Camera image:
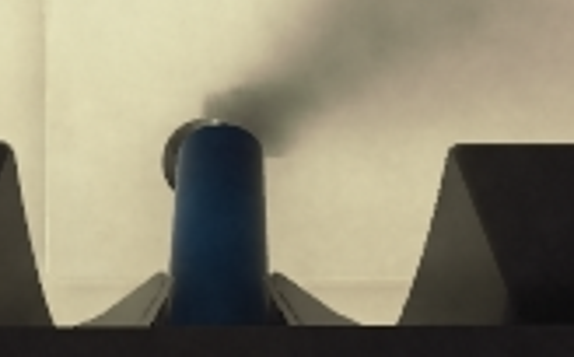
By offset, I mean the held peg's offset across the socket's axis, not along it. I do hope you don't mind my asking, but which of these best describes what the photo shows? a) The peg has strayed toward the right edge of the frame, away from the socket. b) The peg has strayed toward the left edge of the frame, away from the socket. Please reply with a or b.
a

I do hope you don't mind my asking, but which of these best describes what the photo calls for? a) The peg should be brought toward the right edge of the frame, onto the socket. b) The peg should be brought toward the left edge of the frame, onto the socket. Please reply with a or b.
b

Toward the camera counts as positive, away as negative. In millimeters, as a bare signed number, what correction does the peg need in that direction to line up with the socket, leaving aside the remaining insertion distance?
-3.8

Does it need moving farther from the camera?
Yes.

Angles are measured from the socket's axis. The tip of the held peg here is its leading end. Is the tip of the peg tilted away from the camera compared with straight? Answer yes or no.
no

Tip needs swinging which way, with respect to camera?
Away from the camera.

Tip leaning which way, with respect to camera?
Toward the camera.
